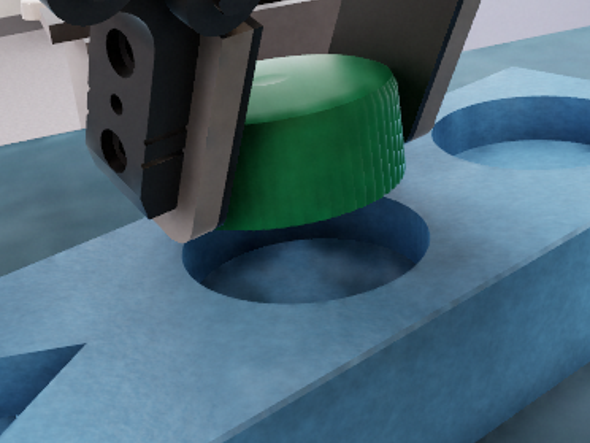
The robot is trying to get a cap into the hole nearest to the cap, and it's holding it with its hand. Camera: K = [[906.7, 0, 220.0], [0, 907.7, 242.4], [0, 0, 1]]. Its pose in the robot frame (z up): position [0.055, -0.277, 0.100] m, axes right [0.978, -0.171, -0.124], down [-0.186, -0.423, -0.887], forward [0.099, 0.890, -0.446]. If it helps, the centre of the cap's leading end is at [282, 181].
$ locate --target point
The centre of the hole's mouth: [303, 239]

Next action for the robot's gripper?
Swing the cap's rear end 2 deg right and 4 deg toward the camera, pivoting on its lower end. Shift the cap 3 mm right and 3 mm toward the camera. Then slide it straight in.

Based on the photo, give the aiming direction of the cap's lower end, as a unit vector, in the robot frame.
[0.03, -0.07, -1.00]

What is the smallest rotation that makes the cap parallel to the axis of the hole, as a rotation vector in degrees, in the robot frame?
[4, 2, 0]

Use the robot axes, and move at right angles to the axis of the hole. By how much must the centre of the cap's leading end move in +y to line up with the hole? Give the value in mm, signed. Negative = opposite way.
-4

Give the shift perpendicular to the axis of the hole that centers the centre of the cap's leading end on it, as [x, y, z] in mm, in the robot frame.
[2.0, -3.8, 0.0]

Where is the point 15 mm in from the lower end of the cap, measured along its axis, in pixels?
[269, 96]

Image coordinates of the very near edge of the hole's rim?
[311, 303]

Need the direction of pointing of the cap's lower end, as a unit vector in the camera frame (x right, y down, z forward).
[0.16, 0.91, 0.39]

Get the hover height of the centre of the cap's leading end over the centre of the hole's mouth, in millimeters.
10 mm

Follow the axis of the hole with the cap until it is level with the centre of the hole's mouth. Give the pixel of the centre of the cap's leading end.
[287, 233]

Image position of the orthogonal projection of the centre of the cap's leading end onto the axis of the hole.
[298, 187]
